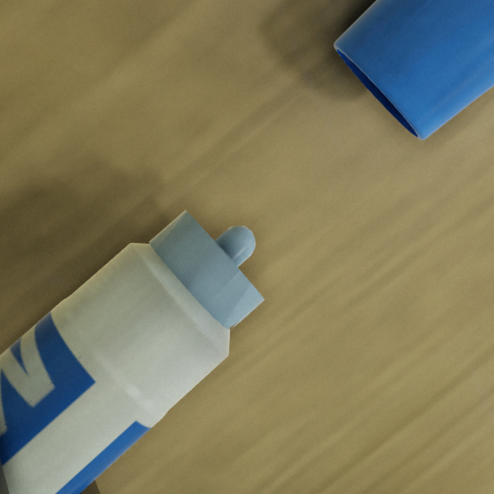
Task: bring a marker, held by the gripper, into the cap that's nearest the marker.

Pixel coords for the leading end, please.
[251, 231]
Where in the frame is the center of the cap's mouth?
[377, 92]
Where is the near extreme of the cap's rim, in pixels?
[380, 89]
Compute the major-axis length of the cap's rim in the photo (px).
118 px
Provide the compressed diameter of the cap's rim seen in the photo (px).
9 px
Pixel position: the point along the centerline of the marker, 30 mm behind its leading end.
[50, 409]
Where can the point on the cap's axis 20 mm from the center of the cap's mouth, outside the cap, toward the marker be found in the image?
[252, 206]
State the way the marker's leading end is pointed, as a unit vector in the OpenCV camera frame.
[0.75, -0.66, 0.11]
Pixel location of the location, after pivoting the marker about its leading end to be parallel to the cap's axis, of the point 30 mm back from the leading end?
[66, 398]
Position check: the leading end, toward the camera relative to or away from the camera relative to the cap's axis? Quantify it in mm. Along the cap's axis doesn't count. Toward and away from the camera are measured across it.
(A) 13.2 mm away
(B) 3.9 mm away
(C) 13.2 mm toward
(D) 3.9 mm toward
D
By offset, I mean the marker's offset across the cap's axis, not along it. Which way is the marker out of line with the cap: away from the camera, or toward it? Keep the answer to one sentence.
It is out of line toward the camera.
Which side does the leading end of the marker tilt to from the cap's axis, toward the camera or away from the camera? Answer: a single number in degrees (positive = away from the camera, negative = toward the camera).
12
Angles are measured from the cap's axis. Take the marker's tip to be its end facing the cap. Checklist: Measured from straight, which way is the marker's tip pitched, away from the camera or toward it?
The tip is pitched 12° away from the camera.
